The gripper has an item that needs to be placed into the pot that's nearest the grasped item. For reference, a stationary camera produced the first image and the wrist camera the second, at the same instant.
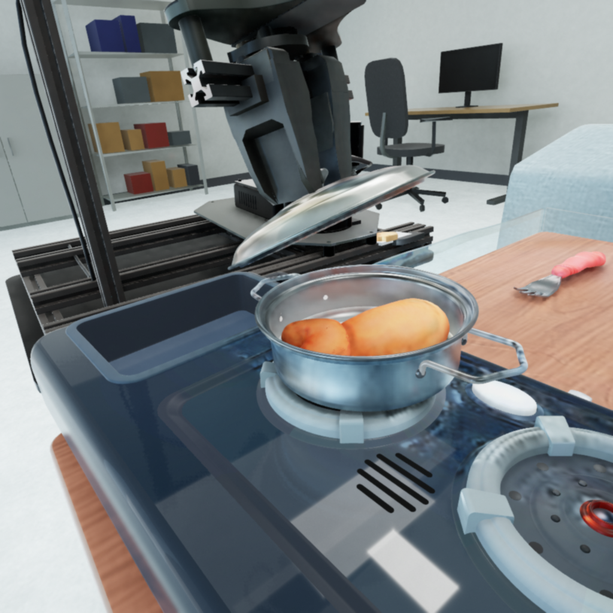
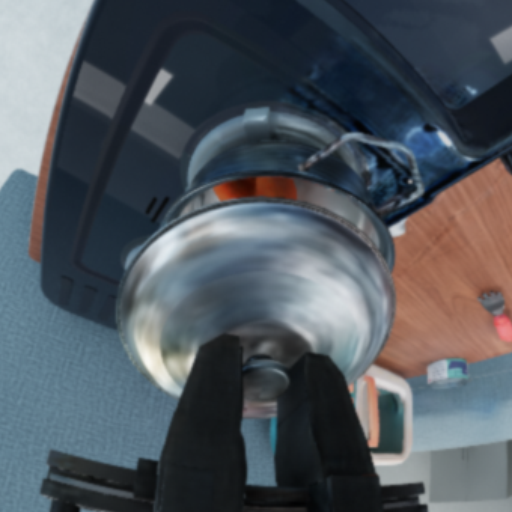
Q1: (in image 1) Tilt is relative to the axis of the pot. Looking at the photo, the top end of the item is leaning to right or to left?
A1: left
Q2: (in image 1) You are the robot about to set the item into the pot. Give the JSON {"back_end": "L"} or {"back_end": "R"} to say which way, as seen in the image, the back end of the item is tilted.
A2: {"back_end": "L"}
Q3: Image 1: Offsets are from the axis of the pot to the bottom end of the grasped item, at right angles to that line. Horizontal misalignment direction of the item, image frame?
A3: left
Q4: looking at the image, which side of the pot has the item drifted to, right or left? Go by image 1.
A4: left
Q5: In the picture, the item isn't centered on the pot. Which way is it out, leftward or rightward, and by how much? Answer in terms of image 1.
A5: Leftward, 13.8 mm
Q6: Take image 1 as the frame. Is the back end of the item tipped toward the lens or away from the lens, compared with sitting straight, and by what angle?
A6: Away from the lens, 14.0°
